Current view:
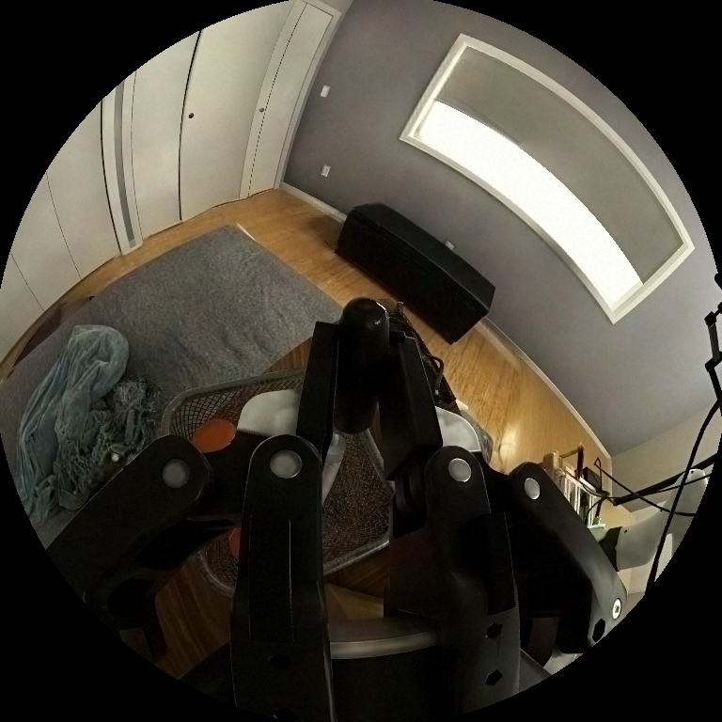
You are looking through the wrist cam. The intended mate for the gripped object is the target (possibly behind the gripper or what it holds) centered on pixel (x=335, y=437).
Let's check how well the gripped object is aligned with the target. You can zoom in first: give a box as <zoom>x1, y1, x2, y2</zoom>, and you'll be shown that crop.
<zoom>300, 350, 400, 450</zoom>
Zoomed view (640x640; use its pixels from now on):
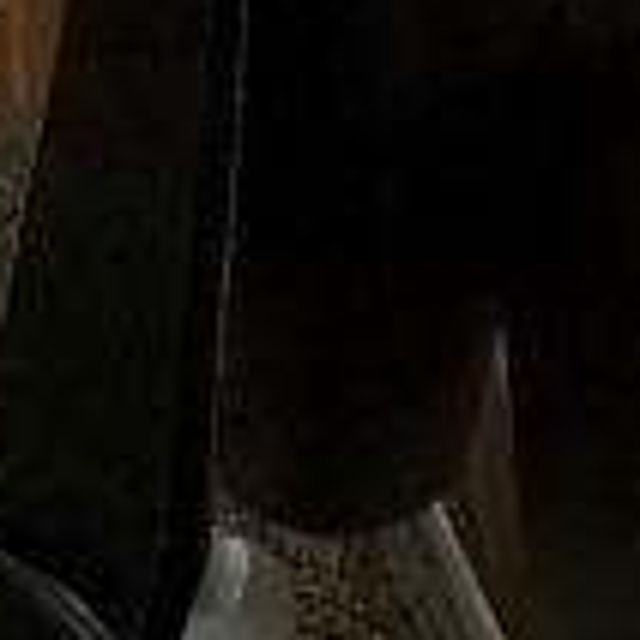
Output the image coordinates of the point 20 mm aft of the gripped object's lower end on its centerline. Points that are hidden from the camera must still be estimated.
(359, 216)
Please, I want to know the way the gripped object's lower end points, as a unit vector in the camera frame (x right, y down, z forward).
[-0.11, 0.68, 0.72]
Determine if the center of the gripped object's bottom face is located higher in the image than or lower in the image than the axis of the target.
higher
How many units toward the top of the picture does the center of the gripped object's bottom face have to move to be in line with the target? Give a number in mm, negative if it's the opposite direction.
-2.3
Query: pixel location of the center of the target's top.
(227, 555)
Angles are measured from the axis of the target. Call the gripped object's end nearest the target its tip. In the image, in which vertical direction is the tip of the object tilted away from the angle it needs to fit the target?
Down
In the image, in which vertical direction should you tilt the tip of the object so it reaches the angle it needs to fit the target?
Up
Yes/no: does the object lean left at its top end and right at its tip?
yes
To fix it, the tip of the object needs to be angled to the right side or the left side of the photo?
It needs to be angled to the left side.
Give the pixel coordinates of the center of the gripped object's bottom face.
(331, 408)
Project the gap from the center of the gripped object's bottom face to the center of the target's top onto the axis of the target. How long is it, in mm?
28.1 mm
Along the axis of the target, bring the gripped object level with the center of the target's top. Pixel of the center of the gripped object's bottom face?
(231, 528)
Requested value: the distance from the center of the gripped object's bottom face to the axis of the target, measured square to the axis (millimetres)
2.3
